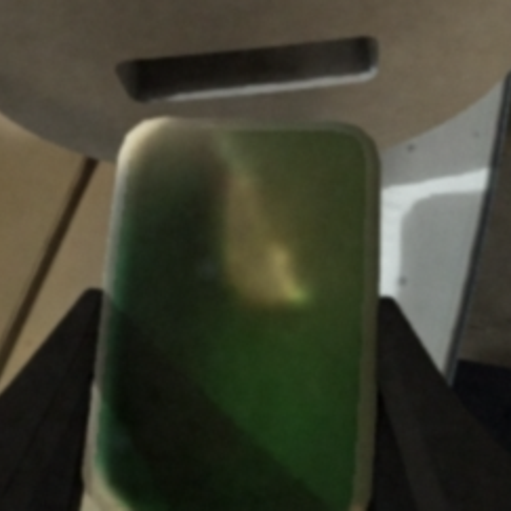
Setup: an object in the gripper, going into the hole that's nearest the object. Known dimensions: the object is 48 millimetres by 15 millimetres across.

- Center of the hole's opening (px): x=249, y=72
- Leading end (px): x=252, y=126
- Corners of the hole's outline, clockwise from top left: x=110, y=61, x=380, y=33, x=376, y=79, x=132, y=103
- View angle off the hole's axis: 61°
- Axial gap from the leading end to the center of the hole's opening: 11.7 mm
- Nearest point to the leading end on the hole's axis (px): x=252, y=126
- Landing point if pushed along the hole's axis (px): x=249, y=73
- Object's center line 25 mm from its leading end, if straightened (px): x=260, y=253

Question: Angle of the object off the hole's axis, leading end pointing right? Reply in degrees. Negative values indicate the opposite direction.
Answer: 7

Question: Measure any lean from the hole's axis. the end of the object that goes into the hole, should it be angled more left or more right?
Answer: left

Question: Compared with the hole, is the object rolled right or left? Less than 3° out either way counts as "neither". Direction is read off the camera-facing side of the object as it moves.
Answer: neither

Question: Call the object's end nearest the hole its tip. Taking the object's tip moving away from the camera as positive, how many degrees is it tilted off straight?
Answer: -7°

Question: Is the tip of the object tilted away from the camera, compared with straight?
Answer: No

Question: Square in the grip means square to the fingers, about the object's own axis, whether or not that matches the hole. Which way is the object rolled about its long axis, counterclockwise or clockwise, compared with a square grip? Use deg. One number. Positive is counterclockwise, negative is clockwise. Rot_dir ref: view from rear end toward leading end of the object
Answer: 7
